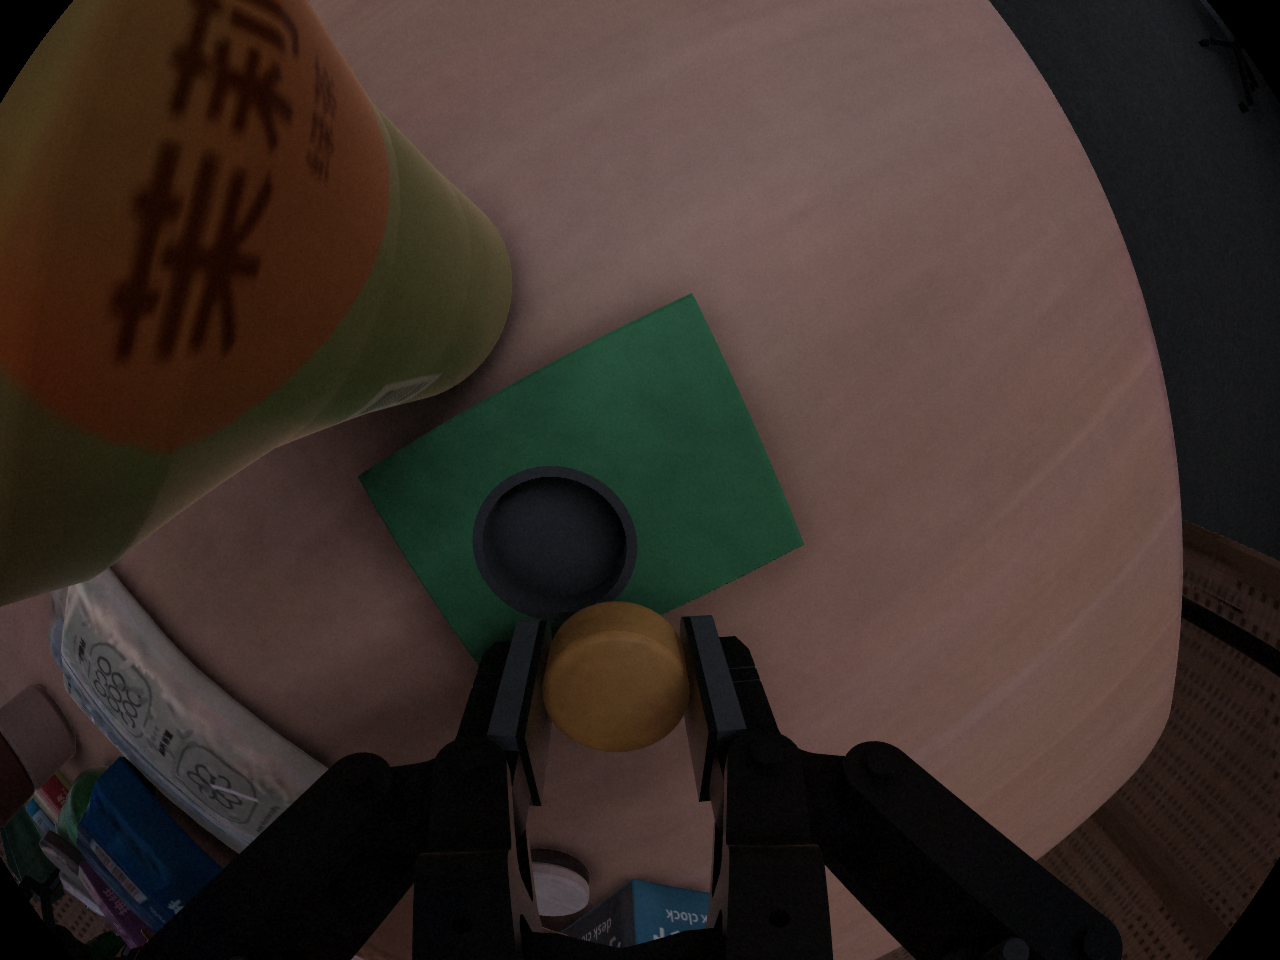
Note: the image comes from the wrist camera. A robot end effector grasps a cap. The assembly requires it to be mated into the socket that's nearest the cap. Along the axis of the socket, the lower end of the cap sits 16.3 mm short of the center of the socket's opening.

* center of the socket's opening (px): (553, 548)
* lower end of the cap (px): (616, 660)
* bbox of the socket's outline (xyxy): [482, 476, 626, 612]
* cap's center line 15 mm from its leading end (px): (616, 695)
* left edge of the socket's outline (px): (482, 538)
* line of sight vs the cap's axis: 29°
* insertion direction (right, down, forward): [-0.05, -0.24, 0.97]
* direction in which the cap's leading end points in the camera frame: [-0.04, -0.16, 0.99]
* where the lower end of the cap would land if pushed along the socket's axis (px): (615, 625)
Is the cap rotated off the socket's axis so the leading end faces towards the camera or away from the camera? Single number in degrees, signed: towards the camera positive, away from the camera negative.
-5
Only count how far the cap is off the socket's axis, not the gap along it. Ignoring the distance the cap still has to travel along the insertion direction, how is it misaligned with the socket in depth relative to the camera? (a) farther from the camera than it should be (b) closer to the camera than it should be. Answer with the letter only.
a
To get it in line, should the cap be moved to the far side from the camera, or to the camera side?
To the camera side, 20 mm.
